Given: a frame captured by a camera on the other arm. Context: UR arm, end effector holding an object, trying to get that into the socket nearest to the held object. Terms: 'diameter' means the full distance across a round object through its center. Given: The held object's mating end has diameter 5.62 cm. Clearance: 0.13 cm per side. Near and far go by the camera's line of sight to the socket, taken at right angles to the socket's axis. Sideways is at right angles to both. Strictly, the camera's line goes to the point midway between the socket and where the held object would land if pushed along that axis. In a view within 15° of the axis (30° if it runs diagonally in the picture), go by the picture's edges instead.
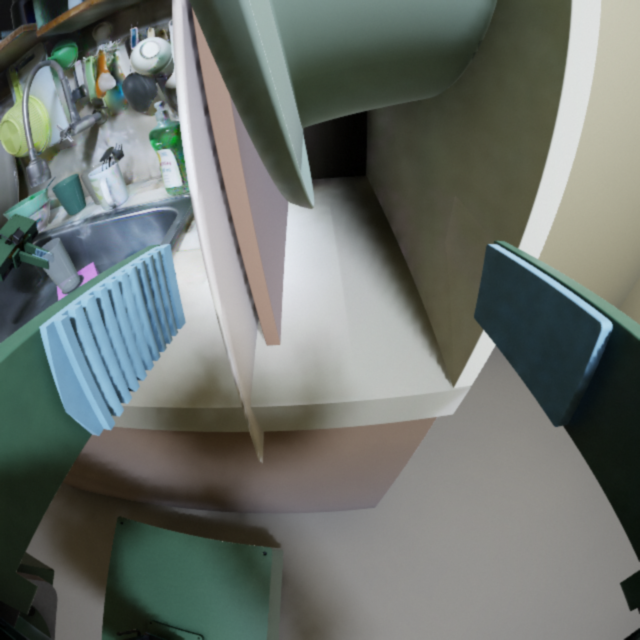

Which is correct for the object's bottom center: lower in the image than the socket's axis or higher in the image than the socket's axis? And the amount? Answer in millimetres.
Unclear from this view: somewhere between 5.0 mm higher and 6.0 mm lower. A closer look or another angle would help.

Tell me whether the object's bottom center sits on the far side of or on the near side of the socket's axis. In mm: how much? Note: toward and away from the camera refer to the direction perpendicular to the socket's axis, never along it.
Unclear from this view: somewhere between 22.0 mm to the near side and 2.0 mm to the far side. I'd look again from closer, or from another side.

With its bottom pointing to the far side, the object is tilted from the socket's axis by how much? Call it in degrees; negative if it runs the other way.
-1

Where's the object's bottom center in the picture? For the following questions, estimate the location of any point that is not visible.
(71, 284)

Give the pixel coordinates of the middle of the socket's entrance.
(72, 284)

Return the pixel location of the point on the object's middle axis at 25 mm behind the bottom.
(66, 277)

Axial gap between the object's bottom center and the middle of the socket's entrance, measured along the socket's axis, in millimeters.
Unclear at this size: roughly 0 to 13 mm. A closer look would settle it.

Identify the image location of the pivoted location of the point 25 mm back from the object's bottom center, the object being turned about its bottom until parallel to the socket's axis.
(66, 276)

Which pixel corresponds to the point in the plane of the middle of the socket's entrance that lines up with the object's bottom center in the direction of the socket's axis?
(72, 286)
